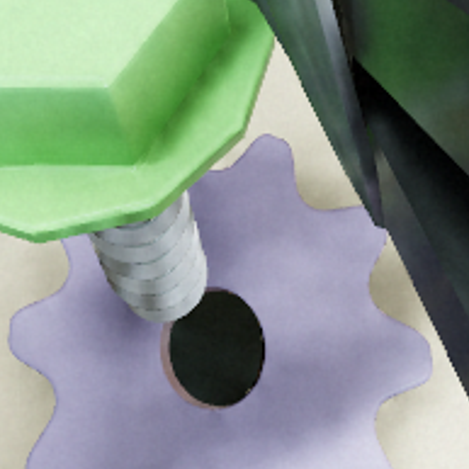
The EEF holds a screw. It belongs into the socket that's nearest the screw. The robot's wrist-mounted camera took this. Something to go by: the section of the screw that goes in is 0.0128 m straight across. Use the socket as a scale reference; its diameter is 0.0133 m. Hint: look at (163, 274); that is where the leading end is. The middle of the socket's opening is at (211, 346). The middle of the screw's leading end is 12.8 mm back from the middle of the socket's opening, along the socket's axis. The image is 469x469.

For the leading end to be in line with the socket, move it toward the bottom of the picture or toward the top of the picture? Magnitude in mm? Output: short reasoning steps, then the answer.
Leading end at (163, 274), socket at (211, 346)
Gap along the axis ≈ 12.8 mm
Pushed straight in, it lands at (176, 281)
Its miss has a component of 65.4 px toward the top of the picture
Scale that way ≈ 8.85 px/mm
Offset = 65.4 / 8.85 = 7.4 mm
Answer: down, 7.4 mm

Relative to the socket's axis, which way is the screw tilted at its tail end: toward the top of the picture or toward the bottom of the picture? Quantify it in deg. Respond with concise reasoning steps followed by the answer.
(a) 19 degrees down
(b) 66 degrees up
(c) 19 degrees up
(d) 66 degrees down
Leading end at (163, 274)
50 mm back along its center line: (76, 25)
If it were straight, that would be at (68, 228)
The difference has a component of 209.9 px toward the top of the picture
At about 12.92 px/mm, that's 209.9 / 12.92 = 16.2 mm
Its tail end leans asin(16.2 / 50) = 19° that way, so its leading end points toward the bottom of the picture
Answer: c

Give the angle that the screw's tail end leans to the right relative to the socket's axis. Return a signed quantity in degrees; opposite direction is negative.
-1
